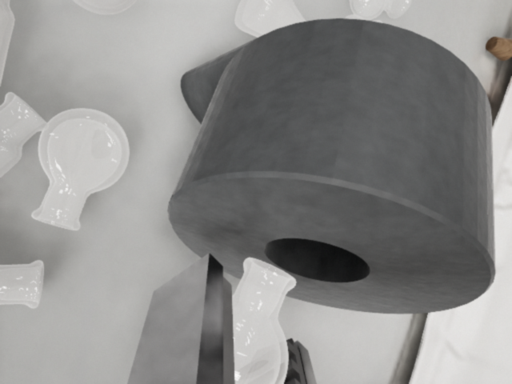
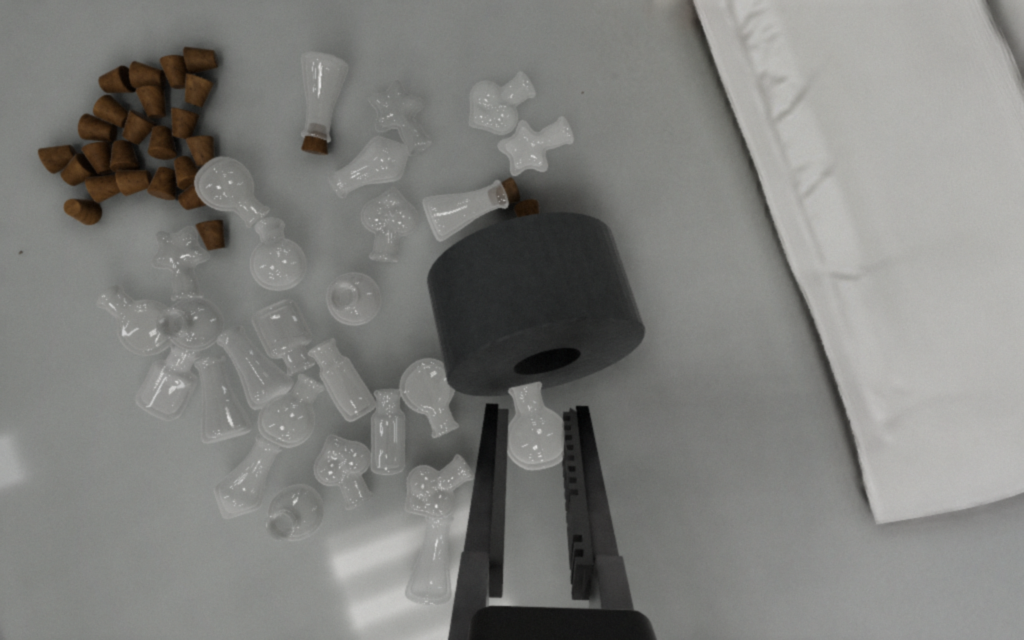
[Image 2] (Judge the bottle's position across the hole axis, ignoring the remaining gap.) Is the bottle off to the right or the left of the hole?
It's off to the left.
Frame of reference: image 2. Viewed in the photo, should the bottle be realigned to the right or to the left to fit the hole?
Right
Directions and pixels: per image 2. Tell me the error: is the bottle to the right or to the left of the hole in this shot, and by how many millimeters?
To the left, 8.1 millimeters
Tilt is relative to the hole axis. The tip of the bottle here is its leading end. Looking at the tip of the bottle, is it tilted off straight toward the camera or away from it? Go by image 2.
Toward
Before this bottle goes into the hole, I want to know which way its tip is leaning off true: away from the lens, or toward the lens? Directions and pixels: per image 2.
Toward the lens
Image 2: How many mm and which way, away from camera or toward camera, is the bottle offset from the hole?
1.8 mm away from the camera.
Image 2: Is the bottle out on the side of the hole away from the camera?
Yes
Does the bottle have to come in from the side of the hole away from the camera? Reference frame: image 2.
Yes
